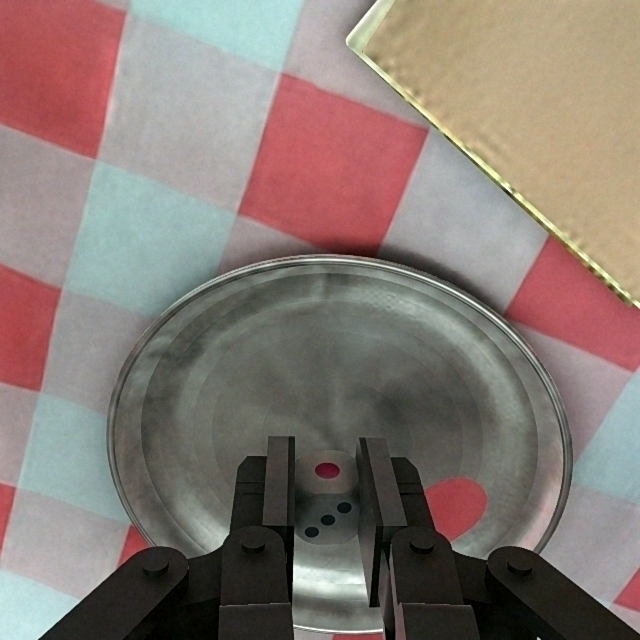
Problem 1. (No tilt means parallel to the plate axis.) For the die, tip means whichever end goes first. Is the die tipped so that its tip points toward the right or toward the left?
Its tip points toward the left.
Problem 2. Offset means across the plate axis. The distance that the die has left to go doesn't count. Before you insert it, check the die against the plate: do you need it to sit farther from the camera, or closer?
Farther
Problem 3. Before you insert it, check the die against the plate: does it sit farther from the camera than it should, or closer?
Closer
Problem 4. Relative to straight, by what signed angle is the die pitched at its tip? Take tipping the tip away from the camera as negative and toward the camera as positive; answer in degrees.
+2.3°
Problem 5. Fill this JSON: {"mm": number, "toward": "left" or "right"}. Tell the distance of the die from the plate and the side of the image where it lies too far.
{"mm": 2, "toward": "left"}
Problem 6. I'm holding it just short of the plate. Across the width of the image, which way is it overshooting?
To the left.
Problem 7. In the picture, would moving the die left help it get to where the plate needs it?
No
